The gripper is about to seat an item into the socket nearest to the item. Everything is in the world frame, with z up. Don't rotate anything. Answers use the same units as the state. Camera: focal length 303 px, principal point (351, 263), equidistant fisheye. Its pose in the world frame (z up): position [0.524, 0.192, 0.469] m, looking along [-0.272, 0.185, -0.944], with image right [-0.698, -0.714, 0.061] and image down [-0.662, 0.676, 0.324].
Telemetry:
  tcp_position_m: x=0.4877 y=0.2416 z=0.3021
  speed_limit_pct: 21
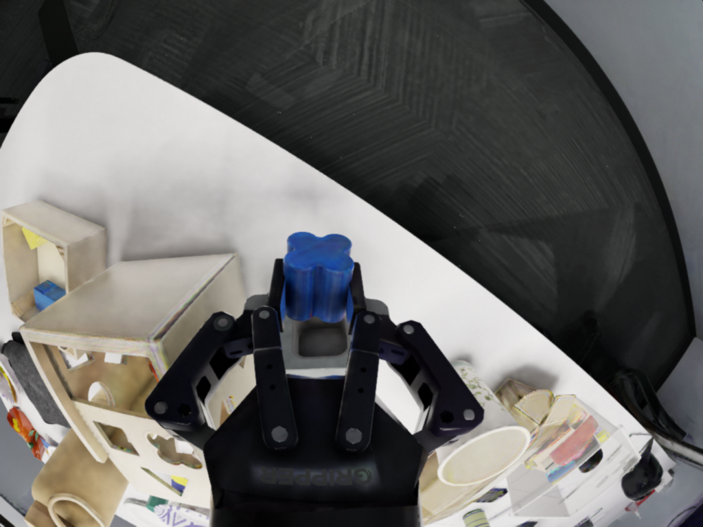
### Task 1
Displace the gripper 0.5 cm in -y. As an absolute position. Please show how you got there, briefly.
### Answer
Now at x=0.4877 y=0.2416 z=0.3021
Move by x=0.0000 y=-0.0050 z=0.0000
x: 0.4877 + 0.0000 = 0.4877
y: 0.2416 - 0.0050 = 0.2366
z: 0.3021 + 0.0000 = 0.3021
Answer: x=0.4877 y=0.2366 z=0.3021
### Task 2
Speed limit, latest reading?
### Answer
21%
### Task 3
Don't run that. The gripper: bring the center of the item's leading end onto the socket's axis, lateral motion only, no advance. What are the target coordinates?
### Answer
x=0.4870 y=0.2422 z=0.3040
